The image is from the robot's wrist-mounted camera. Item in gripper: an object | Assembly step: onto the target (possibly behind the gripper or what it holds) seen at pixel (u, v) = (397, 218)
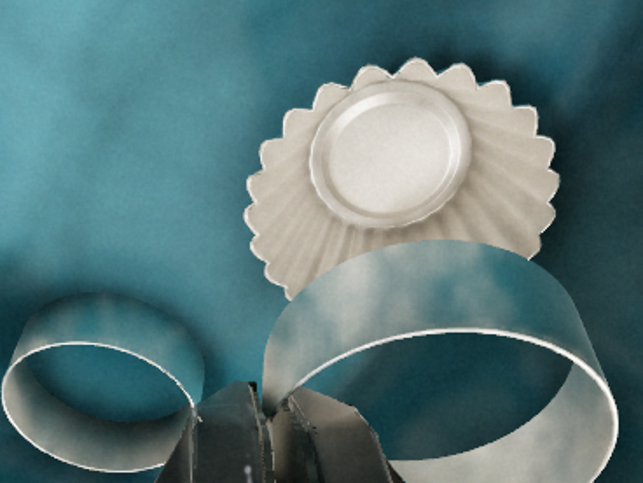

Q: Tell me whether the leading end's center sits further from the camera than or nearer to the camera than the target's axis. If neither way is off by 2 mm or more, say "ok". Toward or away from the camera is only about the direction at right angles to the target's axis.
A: Further

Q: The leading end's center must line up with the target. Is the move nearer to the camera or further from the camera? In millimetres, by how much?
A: Nearer, 7.4 mm

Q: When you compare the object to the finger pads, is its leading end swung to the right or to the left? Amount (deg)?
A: Right, 5°

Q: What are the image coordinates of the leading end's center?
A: [417, 368]

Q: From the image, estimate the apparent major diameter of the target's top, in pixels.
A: 321 px

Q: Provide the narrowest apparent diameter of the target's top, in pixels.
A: 265 px

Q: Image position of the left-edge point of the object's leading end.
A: [268, 390]

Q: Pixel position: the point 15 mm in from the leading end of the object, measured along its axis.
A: [430, 444]

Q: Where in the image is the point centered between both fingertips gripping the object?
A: [262, 394]

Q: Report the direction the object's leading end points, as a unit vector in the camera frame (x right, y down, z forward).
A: [0.04, -0.73, 0.69]

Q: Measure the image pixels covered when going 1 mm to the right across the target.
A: 5.9

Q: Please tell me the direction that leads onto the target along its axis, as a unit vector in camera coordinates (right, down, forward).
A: [0.06, -0.73, 0.68]

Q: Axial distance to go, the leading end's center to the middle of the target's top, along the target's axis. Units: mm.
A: 29.7 mm

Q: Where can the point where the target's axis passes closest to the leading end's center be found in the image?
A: [413, 332]

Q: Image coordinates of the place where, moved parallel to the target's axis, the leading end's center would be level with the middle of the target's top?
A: [401, 252]
